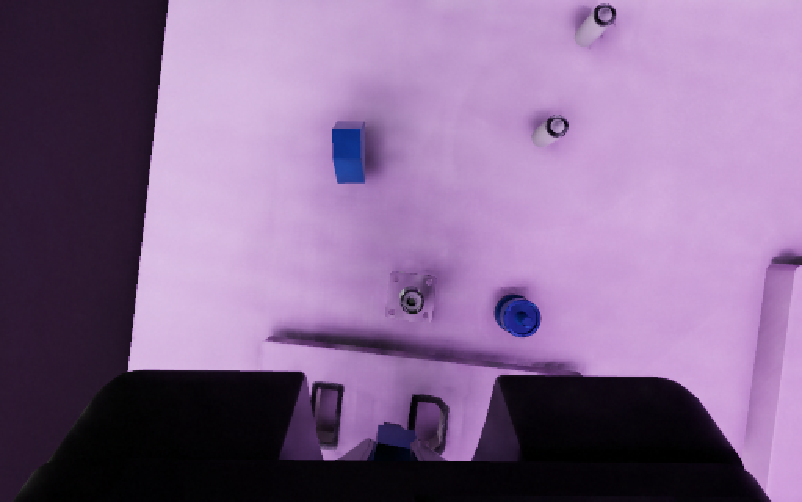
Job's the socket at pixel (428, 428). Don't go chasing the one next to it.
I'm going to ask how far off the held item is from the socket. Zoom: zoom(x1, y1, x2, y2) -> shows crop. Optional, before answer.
zoom(290, 302, 490, 502)
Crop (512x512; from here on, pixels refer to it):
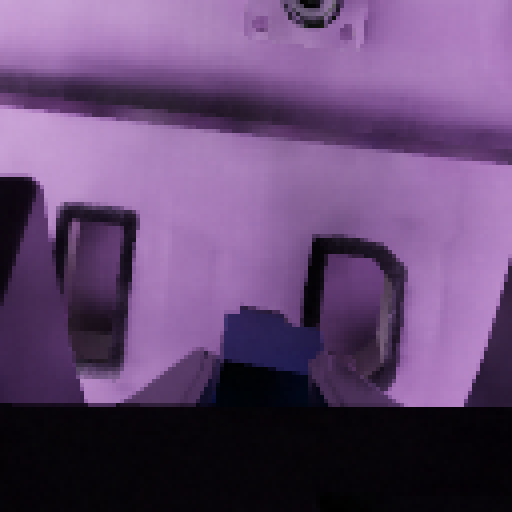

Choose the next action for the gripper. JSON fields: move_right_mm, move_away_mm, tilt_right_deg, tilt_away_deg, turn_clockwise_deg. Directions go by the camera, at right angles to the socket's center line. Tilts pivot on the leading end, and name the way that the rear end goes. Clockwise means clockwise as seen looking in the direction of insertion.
{"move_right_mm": 13.4, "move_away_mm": -1.4, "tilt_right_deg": -1, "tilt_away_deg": 2, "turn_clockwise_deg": -4}

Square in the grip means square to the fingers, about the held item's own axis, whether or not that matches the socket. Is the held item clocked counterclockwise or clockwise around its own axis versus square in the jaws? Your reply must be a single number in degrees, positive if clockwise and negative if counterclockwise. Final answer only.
+9

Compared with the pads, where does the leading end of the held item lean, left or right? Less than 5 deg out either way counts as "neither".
neither

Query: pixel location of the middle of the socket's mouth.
[354, 322]

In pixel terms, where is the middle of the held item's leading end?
[258, 373]

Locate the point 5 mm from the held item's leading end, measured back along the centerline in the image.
[258, 388]

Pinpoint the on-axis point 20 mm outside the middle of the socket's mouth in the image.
[364, 381]

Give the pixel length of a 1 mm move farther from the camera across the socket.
7.2

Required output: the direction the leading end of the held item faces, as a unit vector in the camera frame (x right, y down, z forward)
[-0.02, 0.02, 1.00]

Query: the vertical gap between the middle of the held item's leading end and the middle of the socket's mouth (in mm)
12.2

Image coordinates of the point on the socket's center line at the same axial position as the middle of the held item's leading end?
[359, 356]

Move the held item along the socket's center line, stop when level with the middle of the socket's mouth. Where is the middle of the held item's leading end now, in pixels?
[259, 338]

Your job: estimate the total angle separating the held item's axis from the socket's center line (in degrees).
2
